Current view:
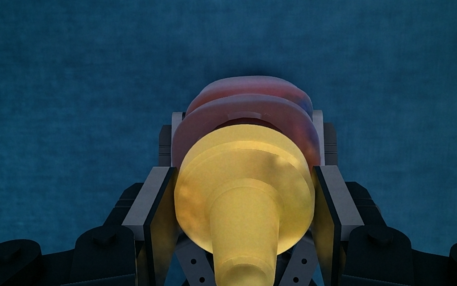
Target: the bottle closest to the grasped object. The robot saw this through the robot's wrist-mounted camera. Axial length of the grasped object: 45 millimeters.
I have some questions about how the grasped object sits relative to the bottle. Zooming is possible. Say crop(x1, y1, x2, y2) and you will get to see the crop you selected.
crop(100, 36, 350, 286)
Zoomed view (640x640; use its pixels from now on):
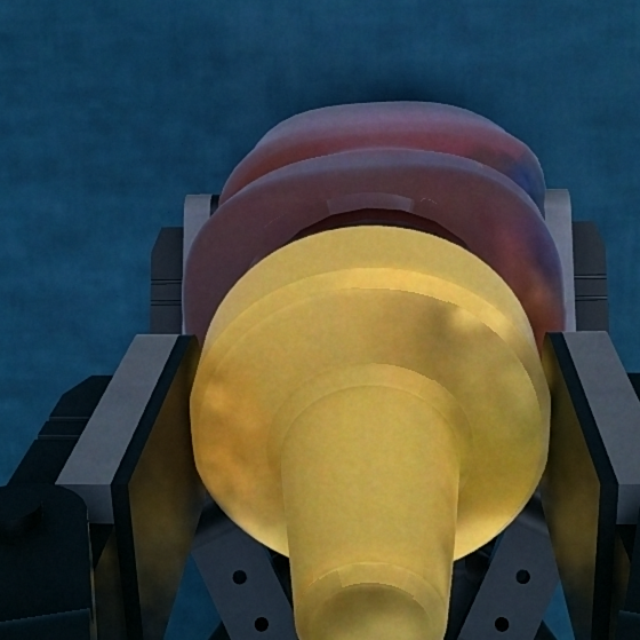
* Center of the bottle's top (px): [373, 356]
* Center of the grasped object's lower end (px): [369, 376]
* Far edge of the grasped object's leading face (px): [365, 511]
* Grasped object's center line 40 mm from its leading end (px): [368, 607]
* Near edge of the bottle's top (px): [377, 219]
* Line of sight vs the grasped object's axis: 32°
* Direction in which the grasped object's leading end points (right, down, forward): [0.03, -0.46, 0.89]
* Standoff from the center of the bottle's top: 9.6 mm
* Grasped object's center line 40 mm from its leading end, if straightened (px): [365, 517]
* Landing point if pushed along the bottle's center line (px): [370, 353]

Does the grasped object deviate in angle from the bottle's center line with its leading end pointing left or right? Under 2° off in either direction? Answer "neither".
neither

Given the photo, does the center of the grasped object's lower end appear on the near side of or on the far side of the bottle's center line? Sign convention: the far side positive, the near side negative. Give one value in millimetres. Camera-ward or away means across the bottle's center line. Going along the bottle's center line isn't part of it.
-0.3

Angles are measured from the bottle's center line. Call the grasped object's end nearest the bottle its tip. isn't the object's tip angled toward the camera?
yes

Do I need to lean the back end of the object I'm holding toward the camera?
Yes.
